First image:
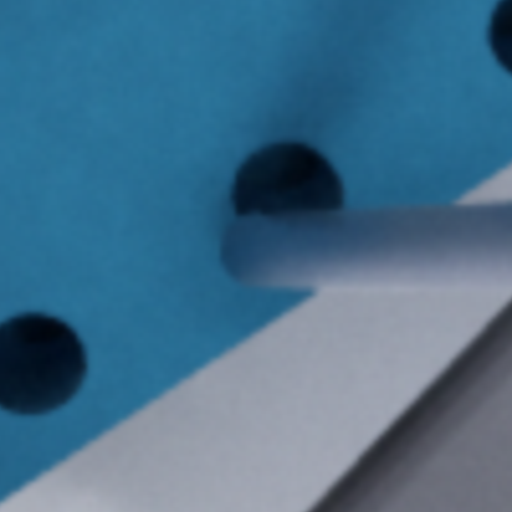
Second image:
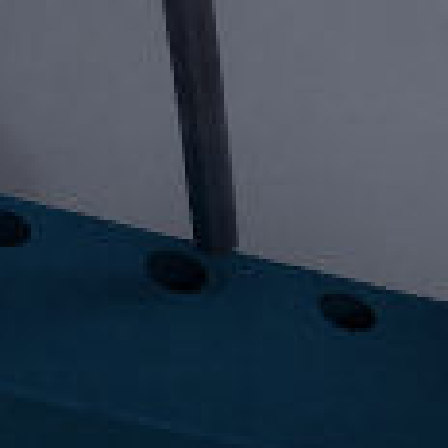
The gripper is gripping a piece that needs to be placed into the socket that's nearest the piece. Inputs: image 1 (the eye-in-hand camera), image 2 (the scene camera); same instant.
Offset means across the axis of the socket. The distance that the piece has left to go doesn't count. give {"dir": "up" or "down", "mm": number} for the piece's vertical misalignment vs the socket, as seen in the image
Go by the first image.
{"dir": "down", "mm": 3.1}
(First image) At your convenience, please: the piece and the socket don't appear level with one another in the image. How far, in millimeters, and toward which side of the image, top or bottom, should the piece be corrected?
Toward the top, 3.1 mm
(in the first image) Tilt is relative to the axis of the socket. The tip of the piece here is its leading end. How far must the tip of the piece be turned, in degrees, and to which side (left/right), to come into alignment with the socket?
14.9 degrees, right
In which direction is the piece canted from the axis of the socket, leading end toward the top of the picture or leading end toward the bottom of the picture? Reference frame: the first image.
down
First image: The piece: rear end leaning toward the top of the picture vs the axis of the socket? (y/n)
yes
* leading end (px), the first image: (255, 250)
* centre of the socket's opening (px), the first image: (288, 196)
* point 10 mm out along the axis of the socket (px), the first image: (297, 225)
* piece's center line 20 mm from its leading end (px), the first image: (338, 241)
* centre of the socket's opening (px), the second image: (176, 270)
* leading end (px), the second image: (216, 243)
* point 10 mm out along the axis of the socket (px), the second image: (195, 210)
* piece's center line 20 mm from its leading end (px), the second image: (202, 118)
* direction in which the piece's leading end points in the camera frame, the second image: [0.13, 0.79, 0.60]
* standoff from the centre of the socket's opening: 5.1 mm
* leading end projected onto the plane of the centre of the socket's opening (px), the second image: (206, 273)
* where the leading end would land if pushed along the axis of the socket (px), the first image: (252, 235)
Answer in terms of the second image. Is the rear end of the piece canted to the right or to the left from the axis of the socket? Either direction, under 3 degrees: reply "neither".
left
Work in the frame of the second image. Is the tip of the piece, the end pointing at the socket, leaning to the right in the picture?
Yes
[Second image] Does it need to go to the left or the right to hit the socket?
left
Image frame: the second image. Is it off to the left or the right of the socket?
right
